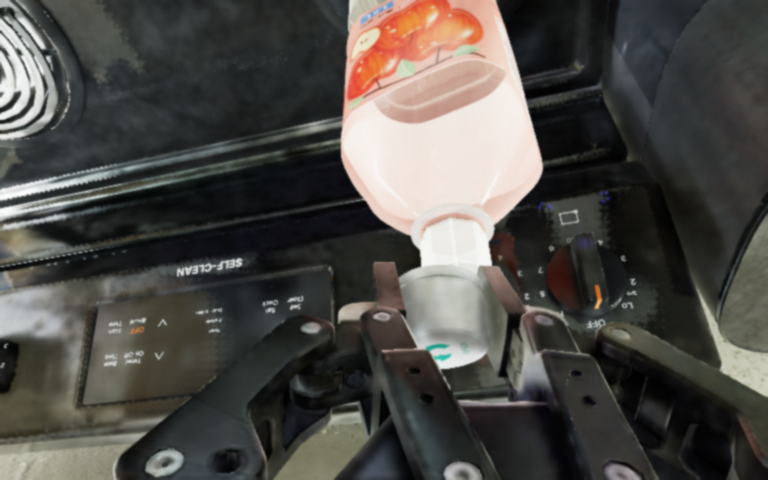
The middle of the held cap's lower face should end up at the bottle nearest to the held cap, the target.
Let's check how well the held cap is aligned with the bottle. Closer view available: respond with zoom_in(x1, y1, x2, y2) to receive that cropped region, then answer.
zoom_in(350, 210, 540, 400)
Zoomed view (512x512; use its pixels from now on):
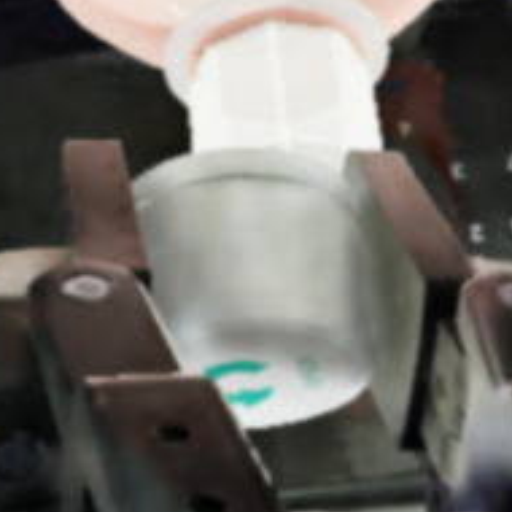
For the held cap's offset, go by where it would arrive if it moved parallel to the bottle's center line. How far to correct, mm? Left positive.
-7.7 mm
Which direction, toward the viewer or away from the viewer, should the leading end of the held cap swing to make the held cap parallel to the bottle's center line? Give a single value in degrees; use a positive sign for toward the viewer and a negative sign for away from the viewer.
-1
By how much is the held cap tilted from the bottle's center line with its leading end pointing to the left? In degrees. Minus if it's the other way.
1
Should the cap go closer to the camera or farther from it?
Farther
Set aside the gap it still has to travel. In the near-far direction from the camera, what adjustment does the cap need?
Move it farther from the camera.
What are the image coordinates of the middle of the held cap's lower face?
(234, 213)
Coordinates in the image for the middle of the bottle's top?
(289, 189)
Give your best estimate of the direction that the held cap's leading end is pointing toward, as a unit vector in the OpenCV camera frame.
[-0.02, -0.79, 0.61]
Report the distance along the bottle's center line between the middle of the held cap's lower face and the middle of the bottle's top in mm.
9.1 mm
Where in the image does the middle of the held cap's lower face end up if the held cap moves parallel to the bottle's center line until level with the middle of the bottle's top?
(228, 155)
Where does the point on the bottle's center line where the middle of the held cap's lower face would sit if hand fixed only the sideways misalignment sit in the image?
(296, 246)
